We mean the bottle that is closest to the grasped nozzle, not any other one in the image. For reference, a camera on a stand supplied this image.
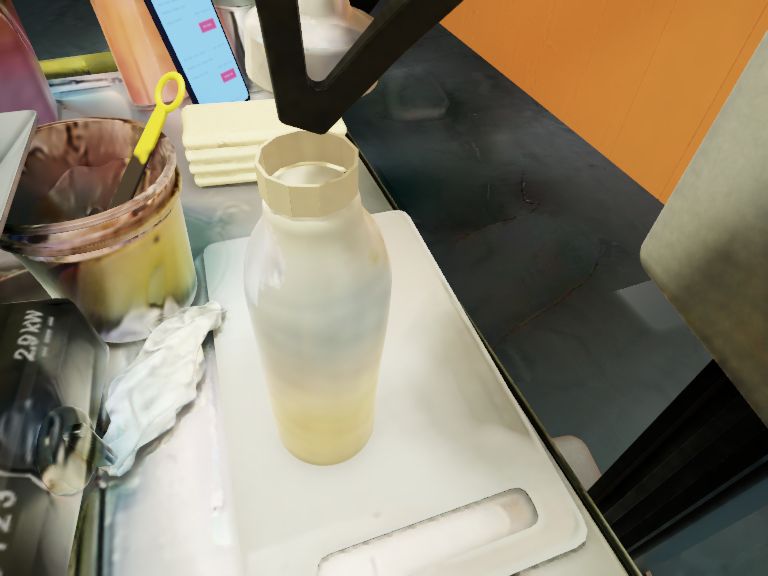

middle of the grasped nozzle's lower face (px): (312, 75)
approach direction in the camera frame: [-0.04, 0.67, 0.74]

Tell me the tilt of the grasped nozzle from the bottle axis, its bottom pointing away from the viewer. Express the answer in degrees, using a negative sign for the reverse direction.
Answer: -1
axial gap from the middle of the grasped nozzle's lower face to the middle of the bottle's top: 30 mm
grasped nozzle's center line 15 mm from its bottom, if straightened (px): (309, 27)

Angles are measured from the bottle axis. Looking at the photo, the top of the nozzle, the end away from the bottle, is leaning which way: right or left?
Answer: right

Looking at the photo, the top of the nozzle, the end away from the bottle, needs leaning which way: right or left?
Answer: left
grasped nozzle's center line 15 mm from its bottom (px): (313, 27)
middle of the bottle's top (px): (307, 155)
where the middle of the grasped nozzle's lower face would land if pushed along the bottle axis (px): (317, 155)
